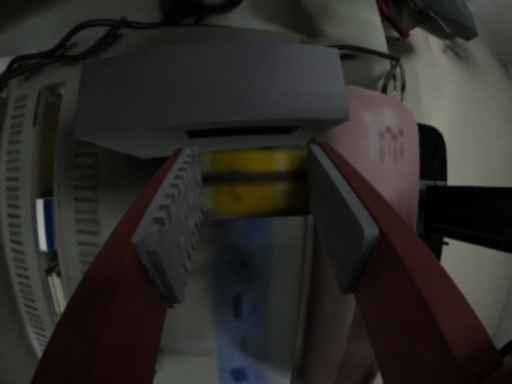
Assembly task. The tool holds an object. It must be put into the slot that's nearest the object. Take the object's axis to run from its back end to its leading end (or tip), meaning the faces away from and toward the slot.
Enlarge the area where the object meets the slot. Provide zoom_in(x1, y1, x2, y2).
zoom_in(120, 70, 360, 310)
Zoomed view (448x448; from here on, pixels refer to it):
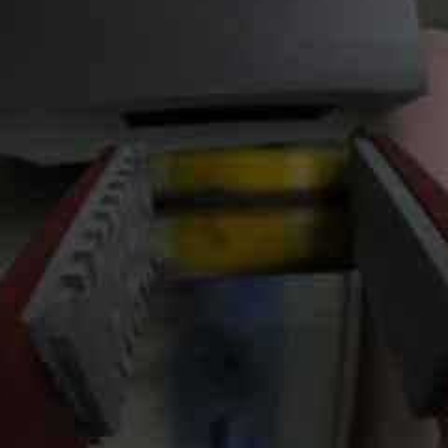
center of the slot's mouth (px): (227, 114)
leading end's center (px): (247, 150)
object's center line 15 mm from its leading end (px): (253, 233)
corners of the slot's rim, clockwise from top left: (115, 113), (340, 103), (319, 120), (128, 128)
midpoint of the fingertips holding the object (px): (250, 192)
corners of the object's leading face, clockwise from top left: (146, 153), (347, 137), (338, 149), (160, 163)
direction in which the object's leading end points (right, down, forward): [-0.07, -1.00, 0.03]
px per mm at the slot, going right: 5.5
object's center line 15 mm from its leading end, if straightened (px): (252, 233)
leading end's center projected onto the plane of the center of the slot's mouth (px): (245, 113)
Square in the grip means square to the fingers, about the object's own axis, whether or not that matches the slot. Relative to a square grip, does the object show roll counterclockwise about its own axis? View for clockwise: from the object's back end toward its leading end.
yes
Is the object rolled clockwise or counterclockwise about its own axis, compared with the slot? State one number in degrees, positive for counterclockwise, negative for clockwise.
9
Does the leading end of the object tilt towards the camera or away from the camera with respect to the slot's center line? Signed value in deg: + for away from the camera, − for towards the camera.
4
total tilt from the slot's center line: 4°
